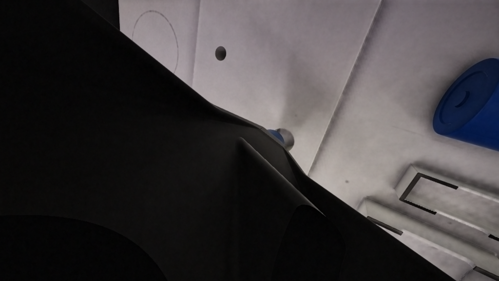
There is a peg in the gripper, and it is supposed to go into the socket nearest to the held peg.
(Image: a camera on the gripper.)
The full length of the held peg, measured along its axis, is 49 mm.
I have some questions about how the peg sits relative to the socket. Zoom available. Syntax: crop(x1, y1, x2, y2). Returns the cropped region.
crop(230, 80, 330, 180)
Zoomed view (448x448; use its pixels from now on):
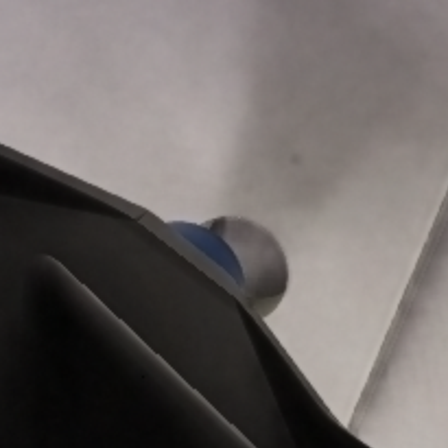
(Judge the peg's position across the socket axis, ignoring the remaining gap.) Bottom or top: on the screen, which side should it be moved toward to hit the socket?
bottom
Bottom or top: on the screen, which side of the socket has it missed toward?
top
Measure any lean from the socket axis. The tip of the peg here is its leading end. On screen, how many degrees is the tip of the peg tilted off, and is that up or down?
5.3°, down
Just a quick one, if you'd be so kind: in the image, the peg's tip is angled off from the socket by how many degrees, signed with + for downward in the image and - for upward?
+5.3°
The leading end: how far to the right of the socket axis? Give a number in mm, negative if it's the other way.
1
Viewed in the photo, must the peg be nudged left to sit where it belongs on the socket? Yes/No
Yes
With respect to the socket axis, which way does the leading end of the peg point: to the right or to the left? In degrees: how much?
6.1° left
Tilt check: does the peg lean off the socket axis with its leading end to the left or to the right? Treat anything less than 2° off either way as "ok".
left
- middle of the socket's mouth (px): (231, 271)
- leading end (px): (179, 286)
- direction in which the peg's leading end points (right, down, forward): [0.35, -0.19, 0.92]
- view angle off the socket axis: 23.1°
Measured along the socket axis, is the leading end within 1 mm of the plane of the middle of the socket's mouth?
no
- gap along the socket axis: 25 mm
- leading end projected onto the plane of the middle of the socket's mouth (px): (237, 239)
